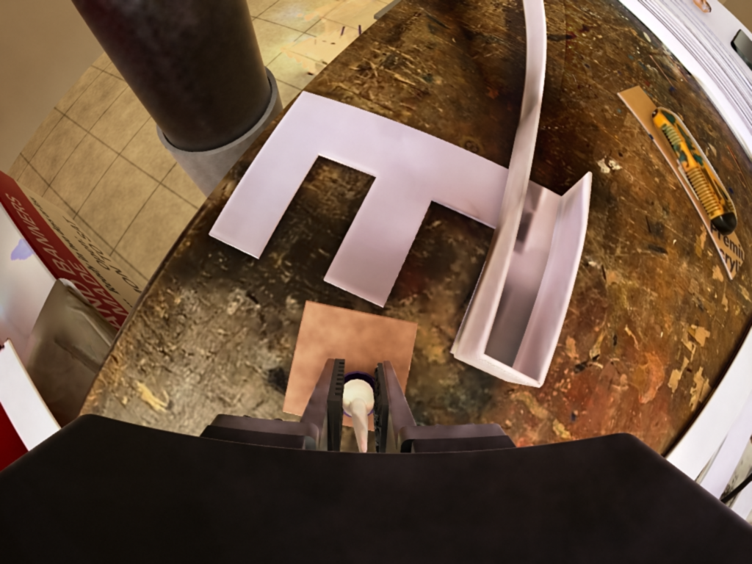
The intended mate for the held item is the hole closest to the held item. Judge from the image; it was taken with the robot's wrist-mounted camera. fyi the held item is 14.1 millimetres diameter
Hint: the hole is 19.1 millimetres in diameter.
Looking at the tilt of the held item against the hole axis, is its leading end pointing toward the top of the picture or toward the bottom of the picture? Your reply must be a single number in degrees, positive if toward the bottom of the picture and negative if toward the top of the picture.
-5
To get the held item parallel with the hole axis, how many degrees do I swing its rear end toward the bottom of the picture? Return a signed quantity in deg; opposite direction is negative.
-5
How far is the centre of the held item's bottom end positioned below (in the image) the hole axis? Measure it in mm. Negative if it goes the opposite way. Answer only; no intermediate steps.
0.0
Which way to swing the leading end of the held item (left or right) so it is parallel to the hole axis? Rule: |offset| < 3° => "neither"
neither
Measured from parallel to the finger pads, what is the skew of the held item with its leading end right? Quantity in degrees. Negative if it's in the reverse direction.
-1
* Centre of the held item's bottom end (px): (357, 395)
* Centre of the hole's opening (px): (357, 394)
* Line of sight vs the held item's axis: 10°
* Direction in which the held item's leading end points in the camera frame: [-0.07, 0.14, 0.99]
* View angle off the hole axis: 5°
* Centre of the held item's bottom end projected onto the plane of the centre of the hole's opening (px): (357, 394)
